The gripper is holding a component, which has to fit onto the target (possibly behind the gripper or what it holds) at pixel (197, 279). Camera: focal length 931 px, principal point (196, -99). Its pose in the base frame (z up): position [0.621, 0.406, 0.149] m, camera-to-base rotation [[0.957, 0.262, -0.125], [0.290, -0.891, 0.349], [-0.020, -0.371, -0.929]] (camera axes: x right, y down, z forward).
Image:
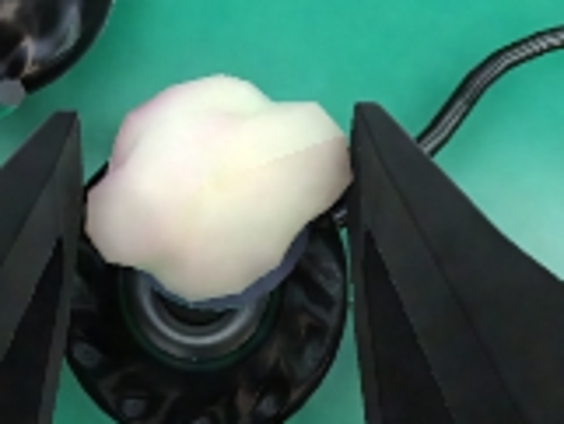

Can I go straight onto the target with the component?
No. Shift the component 0.20 cm left and 0.91 cm down in the image. Then push it straight on.
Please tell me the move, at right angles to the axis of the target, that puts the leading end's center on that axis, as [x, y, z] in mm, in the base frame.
[0.7, -9.2, 0.0]
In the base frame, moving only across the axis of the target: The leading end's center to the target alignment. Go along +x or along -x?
+x
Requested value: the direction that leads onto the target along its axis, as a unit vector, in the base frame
[0.00, 0.00, -1.00]
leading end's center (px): (213, 202)
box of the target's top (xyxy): [123, 201, 272, 362]
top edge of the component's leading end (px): (212, 102)
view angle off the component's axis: 4°
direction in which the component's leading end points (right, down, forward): [0.02, 0.38, 0.93]
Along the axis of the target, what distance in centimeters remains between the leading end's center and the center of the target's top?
Unclear from nearly end-on: probably 0.00 to 0.80 cm. A side view would settle it.
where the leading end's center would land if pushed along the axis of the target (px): (213, 203)
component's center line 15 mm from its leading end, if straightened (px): (212, 192)
